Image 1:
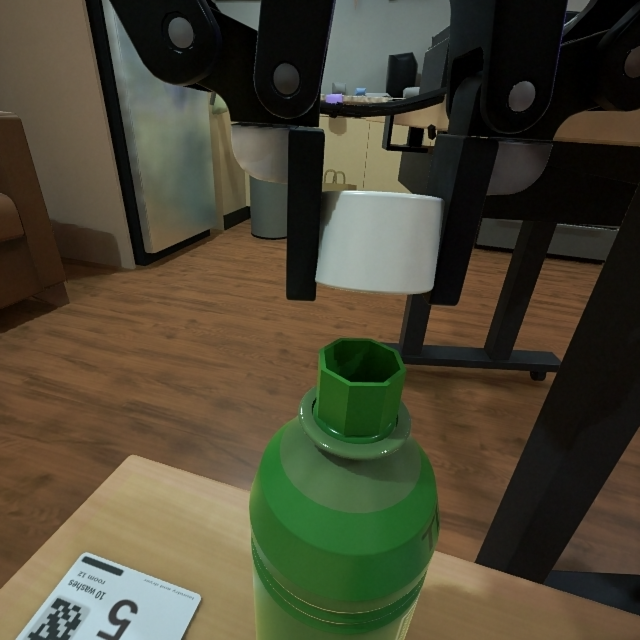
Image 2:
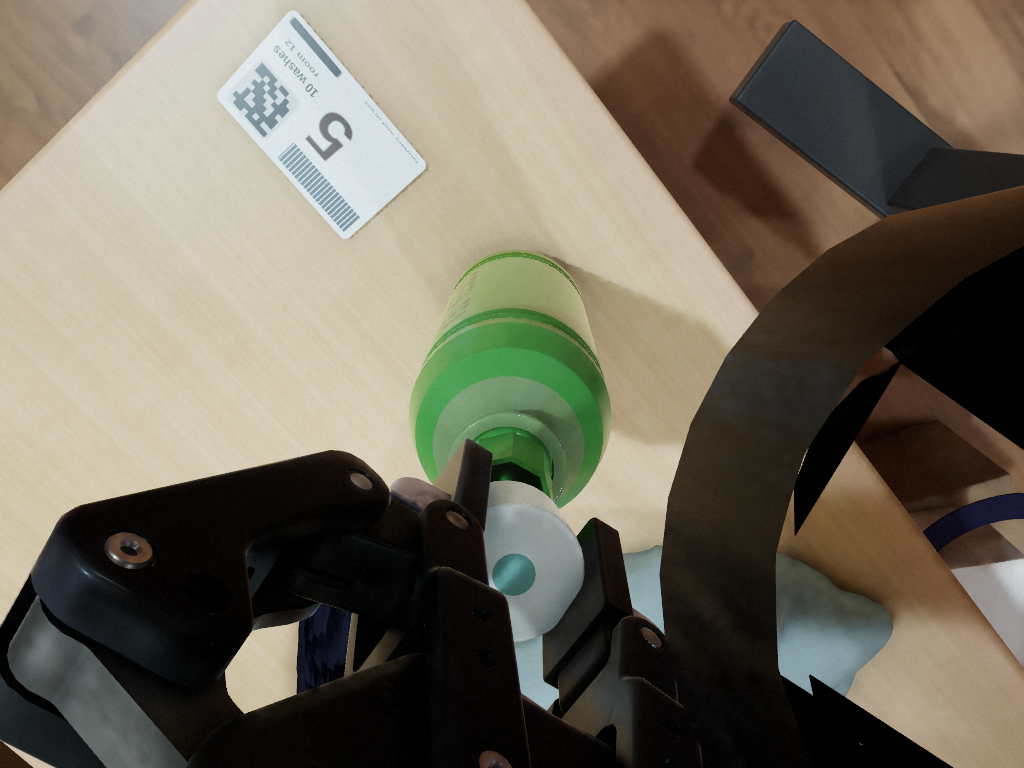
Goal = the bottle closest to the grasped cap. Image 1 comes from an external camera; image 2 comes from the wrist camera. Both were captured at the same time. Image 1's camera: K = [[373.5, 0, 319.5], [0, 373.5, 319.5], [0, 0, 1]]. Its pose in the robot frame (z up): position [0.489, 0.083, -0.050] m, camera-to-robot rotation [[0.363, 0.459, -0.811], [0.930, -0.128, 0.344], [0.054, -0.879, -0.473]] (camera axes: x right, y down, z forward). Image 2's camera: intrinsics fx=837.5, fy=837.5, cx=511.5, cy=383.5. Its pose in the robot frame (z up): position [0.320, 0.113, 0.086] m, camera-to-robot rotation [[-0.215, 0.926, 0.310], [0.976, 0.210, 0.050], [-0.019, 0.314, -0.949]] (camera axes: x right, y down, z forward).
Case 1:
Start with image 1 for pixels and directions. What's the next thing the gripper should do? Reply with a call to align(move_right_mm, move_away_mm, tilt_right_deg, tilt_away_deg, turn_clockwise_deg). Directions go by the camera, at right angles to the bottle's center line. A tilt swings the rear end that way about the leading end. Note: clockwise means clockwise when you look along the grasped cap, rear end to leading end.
align(0.1, -0.3, 2, -13, 0)
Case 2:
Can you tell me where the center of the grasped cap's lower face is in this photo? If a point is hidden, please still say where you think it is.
(370, 283)
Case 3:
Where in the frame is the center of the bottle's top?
(361, 359)
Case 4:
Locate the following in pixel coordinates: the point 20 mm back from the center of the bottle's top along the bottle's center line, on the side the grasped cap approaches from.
(369, 293)
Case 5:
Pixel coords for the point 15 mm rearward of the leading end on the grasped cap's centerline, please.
(376, 221)
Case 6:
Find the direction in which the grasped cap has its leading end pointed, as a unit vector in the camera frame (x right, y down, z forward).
[-0.06, 0.96, 0.26]
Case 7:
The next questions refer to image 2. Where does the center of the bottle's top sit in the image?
(505, 500)
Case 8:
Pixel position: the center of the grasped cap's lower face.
(503, 543)
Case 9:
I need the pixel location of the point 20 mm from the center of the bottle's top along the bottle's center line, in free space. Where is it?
(503, 538)
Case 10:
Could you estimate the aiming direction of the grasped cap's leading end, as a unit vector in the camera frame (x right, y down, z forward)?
[-0.12, -0.13, 0.98]
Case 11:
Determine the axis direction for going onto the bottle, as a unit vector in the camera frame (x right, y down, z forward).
[0.02, -0.31, 0.95]
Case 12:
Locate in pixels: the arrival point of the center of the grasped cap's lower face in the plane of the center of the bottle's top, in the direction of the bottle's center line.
(505, 499)
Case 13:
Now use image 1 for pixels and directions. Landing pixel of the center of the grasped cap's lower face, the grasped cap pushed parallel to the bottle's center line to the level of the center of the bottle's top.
(361, 359)
